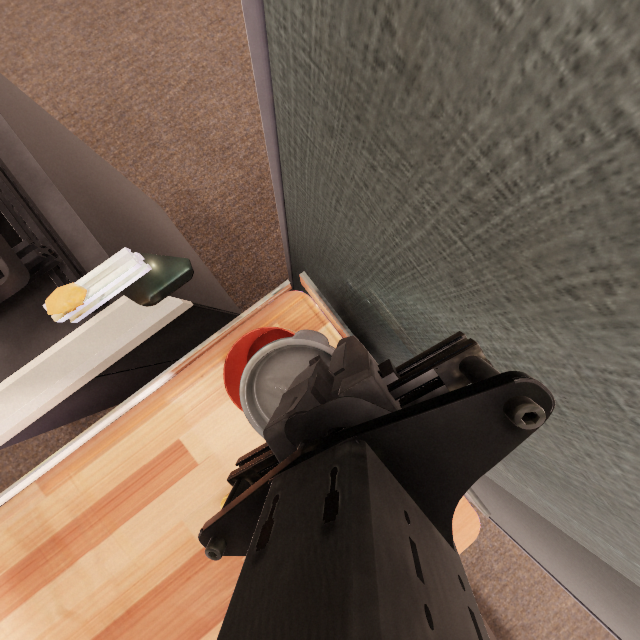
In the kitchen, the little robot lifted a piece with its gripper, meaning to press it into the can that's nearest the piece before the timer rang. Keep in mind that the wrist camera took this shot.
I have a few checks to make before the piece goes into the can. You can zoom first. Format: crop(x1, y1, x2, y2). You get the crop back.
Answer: crop(170, 240, 410, 480)
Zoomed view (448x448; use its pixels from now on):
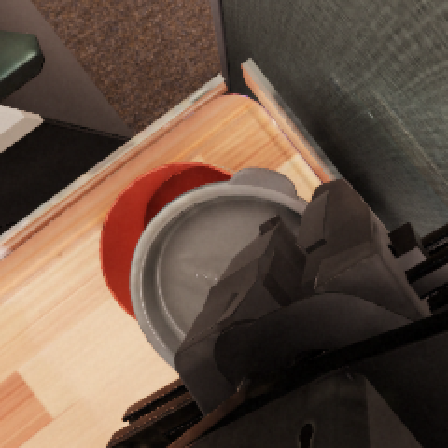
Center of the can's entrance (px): (186, 247)
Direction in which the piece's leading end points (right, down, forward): [0.09, -0.18, 0.98]

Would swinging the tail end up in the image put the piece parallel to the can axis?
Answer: Yes

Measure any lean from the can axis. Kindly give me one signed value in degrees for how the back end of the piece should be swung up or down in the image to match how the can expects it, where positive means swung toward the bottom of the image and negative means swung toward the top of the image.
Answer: -13.2°
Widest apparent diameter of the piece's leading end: 186 px
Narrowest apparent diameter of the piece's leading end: 169 px
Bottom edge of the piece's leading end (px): (248, 366)

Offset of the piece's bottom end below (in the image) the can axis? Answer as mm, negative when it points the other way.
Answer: 5.2

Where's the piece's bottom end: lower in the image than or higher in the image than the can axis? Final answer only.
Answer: Lower
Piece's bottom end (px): (245, 283)
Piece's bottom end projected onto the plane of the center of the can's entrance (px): (248, 261)

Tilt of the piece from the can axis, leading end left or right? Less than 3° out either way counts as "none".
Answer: Right

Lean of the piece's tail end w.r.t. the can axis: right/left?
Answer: Left
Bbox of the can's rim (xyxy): [102, 165, 268, 331]
